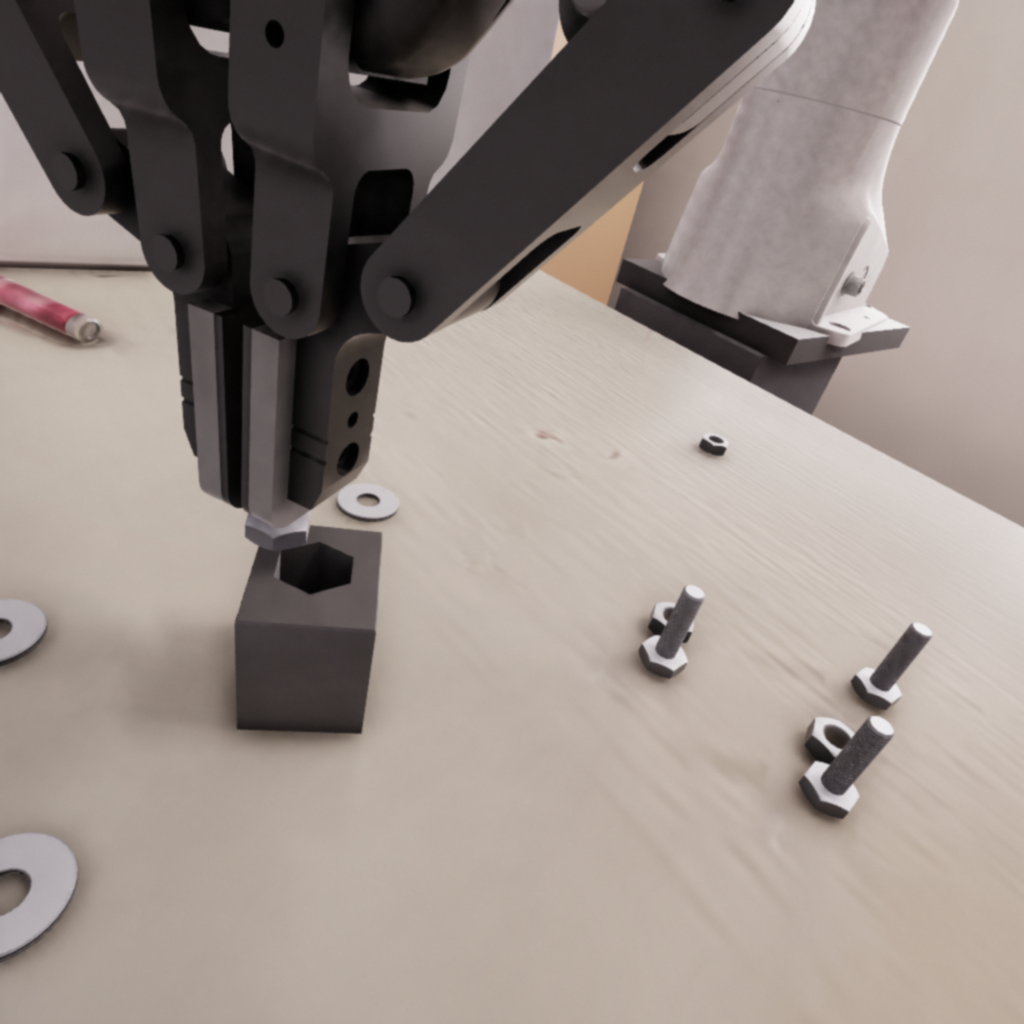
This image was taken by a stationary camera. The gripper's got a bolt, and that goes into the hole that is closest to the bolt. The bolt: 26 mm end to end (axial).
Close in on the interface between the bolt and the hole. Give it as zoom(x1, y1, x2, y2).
zoom(140, 410, 410, 680)
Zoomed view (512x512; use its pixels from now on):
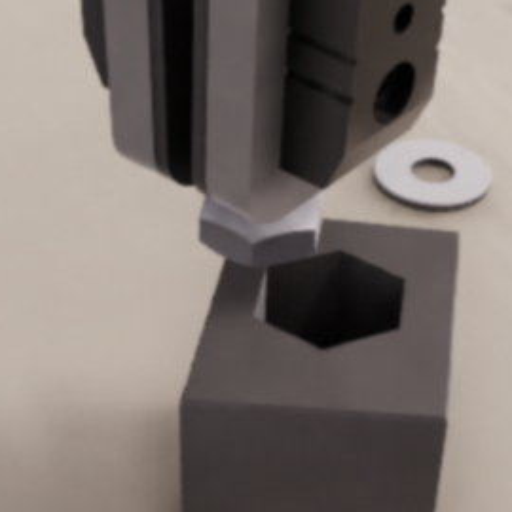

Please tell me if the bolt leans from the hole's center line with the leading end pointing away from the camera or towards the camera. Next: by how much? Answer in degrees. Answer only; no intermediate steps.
Away, 1 deg

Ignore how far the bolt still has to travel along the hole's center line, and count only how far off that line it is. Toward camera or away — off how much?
1.9 mm away from the camera.

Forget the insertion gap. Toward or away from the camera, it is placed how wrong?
Too far away from the camera
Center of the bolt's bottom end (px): (262, 231)
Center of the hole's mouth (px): (332, 297)
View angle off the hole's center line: 49 deg

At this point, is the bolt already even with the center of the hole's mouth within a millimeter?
No
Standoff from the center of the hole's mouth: 7.5 mm
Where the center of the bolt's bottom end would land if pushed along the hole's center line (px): (261, 284)
